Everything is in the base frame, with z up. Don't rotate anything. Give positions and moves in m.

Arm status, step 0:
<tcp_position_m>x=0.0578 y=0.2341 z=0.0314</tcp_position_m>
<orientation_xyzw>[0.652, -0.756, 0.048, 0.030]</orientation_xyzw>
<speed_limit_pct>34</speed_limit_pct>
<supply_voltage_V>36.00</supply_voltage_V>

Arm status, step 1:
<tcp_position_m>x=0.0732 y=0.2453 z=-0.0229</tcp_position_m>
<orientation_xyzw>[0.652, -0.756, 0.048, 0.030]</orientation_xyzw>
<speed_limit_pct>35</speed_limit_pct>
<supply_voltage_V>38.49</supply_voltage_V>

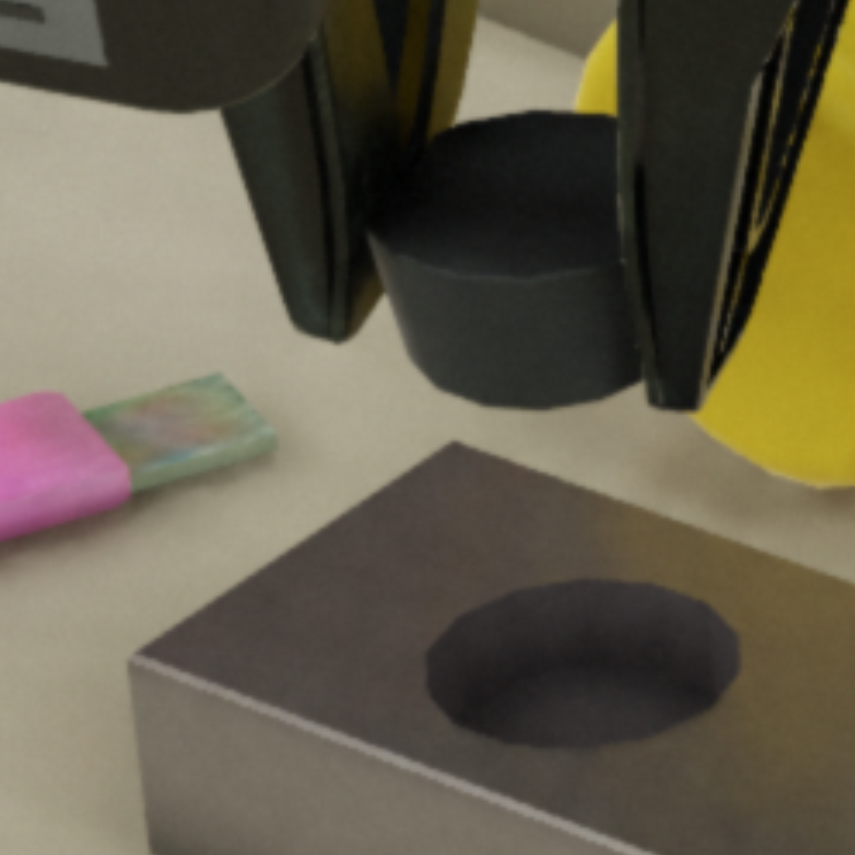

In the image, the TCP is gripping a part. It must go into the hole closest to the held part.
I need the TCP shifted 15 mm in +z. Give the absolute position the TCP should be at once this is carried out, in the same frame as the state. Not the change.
x=0.0732 y=0.2453 z=-0.0079
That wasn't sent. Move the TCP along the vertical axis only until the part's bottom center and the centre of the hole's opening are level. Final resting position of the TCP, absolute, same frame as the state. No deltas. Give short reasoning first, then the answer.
Now at x=0.0732 y=0.2453 z=-0.0229
Move by x=0.0000 y=0.0000 z=-0.0222
x: 0.0732 + 0.0000 = 0.0732
y: 0.2453 + 0.0000 = 0.2453
z: -0.0229 - 0.0222 = -0.0451
Final answer: x=0.0732 y=0.2453 z=-0.0451
